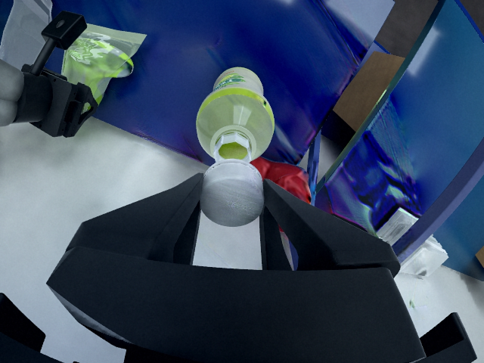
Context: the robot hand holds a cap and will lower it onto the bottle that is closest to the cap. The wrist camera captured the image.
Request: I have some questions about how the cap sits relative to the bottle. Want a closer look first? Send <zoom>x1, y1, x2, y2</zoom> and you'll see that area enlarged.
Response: <zoom>140, 80, 280, 220</zoom>
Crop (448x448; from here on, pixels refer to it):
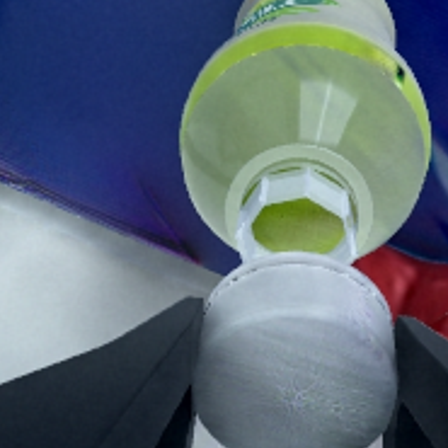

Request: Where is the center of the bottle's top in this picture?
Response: [297, 246]

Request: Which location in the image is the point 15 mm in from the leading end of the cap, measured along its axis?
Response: [294, 395]

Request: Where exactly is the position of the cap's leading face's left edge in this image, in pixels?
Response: [201, 331]

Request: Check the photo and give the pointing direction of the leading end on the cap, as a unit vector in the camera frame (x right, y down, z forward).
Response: [0.00, -0.56, 0.83]

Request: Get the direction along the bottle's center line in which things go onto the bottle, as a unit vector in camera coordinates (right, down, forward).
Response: [-0.01, -0.56, 0.83]

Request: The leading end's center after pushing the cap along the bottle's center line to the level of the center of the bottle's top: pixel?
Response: [300, 237]

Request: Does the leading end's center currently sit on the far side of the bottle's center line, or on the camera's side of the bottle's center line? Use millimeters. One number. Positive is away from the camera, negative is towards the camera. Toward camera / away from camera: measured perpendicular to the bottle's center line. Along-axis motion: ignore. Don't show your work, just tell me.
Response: -2

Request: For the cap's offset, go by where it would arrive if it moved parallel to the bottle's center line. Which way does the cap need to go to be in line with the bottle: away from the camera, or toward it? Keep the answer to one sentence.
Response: It needs to go away from the camera.
